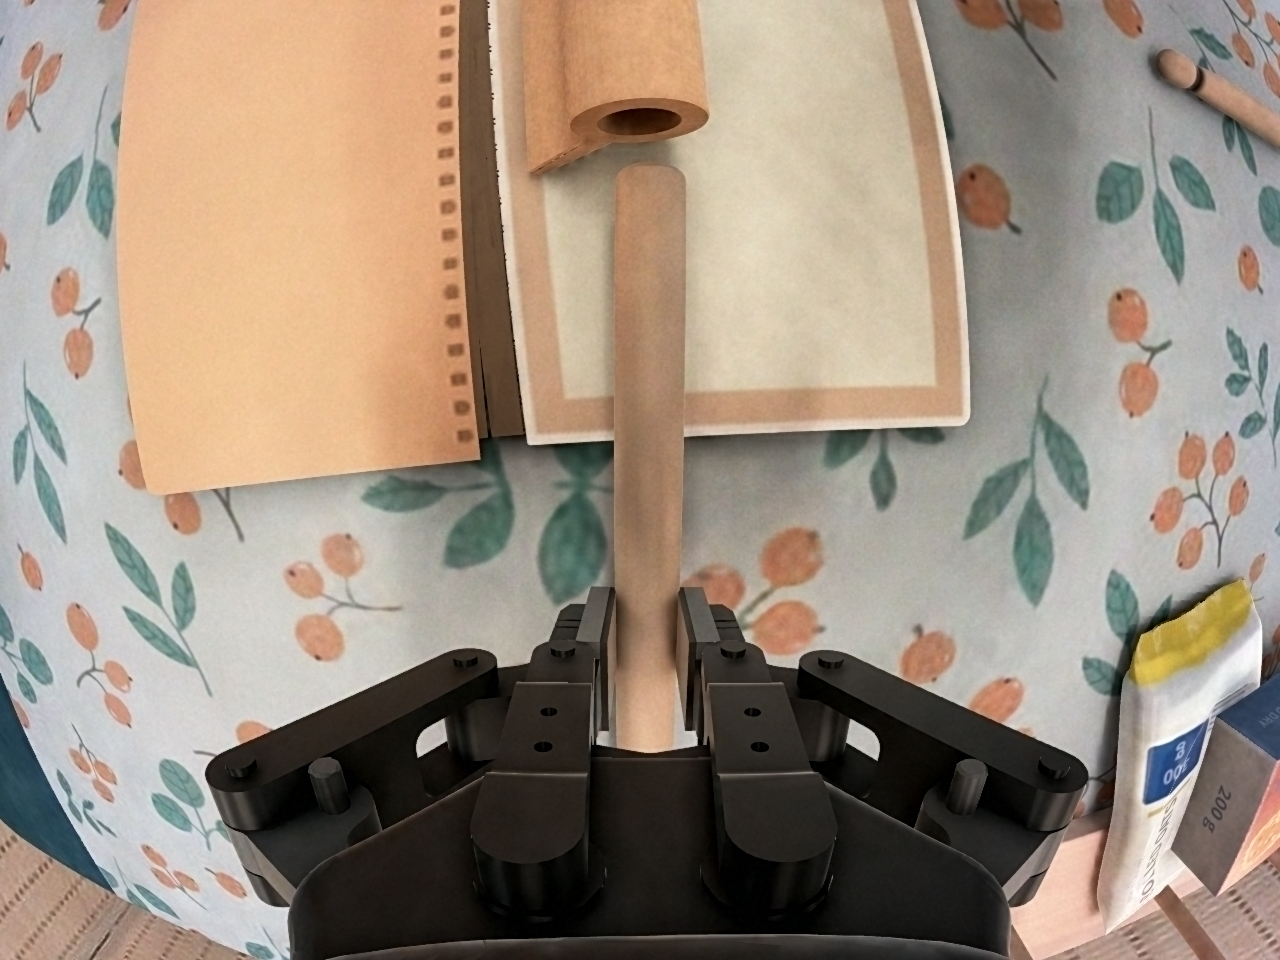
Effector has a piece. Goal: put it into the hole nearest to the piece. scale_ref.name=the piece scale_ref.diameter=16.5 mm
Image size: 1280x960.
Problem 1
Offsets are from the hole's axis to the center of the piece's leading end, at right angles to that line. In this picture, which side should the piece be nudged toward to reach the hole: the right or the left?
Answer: It should be nudged toward the left.
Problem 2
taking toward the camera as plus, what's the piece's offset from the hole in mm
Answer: -9 mm
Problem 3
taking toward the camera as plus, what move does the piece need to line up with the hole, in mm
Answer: +9 mm
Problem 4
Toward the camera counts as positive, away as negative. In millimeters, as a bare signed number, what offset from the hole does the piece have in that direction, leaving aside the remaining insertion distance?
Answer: -9
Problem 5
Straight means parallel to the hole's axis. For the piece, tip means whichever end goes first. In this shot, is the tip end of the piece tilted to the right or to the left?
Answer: It's tilted to the right.
